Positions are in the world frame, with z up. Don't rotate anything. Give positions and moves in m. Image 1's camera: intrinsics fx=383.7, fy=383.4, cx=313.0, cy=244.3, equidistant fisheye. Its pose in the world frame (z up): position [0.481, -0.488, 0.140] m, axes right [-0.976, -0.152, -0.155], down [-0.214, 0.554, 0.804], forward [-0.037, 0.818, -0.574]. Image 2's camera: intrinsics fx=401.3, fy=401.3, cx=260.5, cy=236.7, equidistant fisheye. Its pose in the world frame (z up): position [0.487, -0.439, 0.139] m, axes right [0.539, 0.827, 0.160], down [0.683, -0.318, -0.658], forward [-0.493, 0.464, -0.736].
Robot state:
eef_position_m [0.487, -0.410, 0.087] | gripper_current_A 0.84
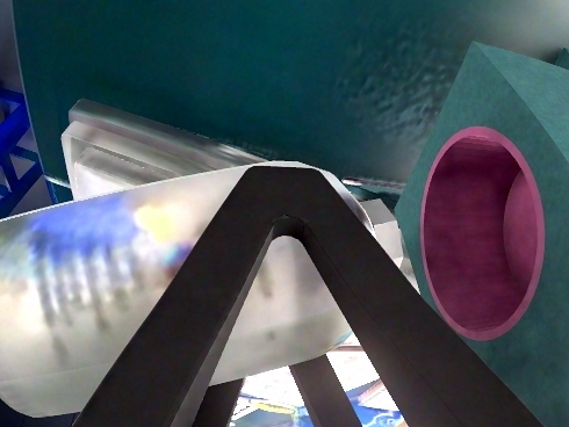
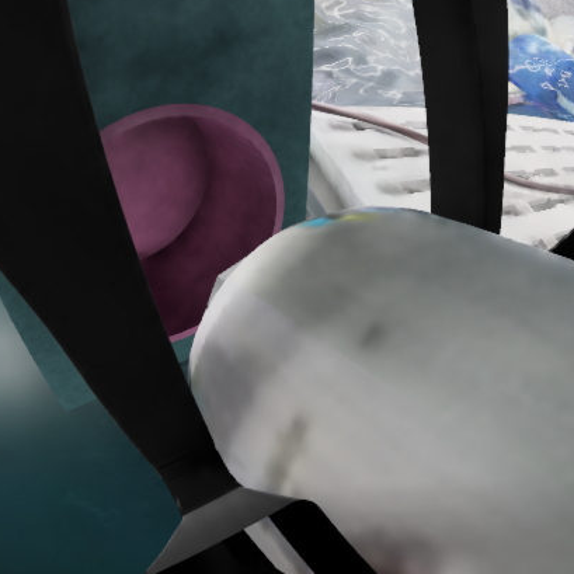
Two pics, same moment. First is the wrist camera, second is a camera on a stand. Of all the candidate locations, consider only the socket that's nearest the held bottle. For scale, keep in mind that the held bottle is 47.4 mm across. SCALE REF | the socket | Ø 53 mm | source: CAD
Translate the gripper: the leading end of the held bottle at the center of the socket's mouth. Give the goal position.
[0.463, -0.415, 0.082]
